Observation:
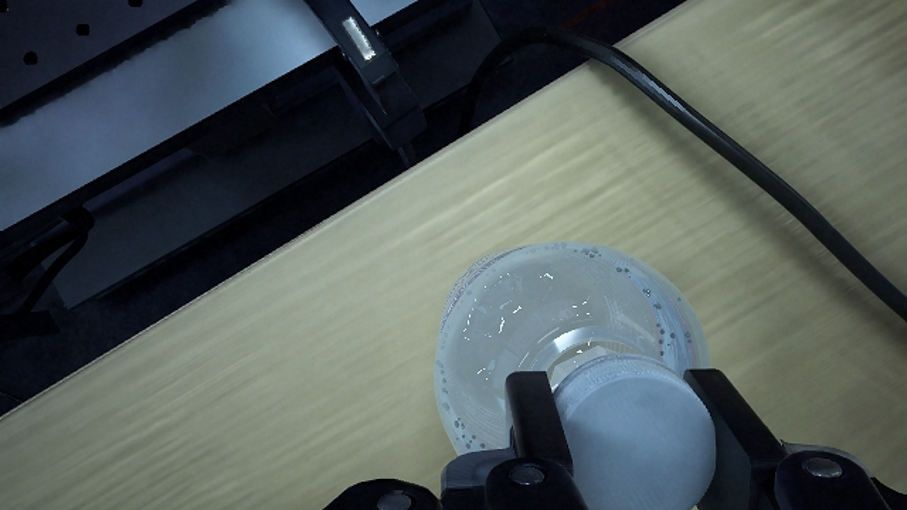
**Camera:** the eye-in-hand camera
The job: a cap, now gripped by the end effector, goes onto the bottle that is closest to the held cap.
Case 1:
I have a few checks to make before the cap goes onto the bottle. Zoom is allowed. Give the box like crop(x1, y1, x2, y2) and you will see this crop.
crop(470, 250, 730, 510)
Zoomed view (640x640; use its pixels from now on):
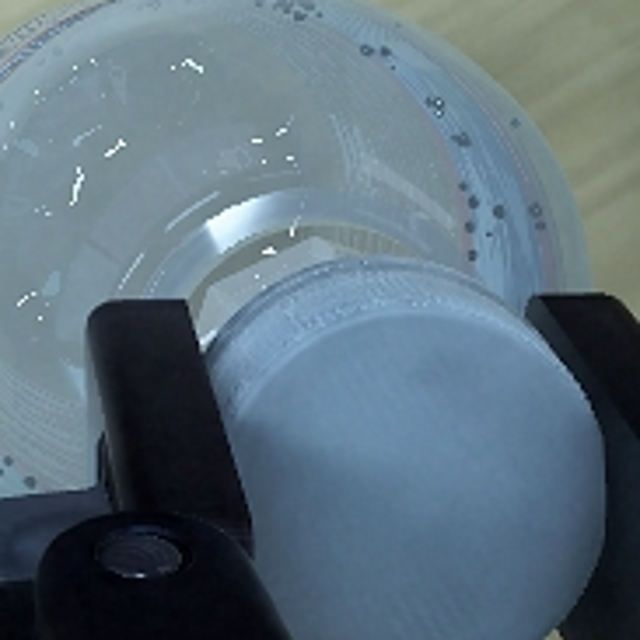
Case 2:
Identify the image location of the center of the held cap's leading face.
(373,450)
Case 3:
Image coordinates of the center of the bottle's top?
(342,406)
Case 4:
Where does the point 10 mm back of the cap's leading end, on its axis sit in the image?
(403,491)
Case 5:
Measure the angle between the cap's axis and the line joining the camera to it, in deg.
19
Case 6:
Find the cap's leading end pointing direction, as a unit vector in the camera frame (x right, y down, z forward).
[-0.01, -0.07, 1.00]
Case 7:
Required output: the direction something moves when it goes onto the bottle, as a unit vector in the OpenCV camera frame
[-0.01, 0.00, 1.00]
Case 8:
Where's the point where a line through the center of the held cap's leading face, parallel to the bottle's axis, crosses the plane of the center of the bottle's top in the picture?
(363,440)
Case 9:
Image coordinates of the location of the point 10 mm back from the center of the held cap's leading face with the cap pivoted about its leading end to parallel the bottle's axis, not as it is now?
(403,480)
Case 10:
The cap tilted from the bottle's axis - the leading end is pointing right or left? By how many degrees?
0 degrees
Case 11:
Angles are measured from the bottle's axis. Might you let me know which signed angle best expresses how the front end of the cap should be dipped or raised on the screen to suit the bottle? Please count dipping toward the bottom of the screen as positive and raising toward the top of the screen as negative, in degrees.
+4°
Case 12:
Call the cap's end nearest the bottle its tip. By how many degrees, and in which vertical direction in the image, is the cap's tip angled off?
4° up
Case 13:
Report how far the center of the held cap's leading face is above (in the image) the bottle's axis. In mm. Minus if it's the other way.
-2.5
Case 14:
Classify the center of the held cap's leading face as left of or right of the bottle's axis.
Right
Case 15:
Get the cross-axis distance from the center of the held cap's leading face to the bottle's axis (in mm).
3.0
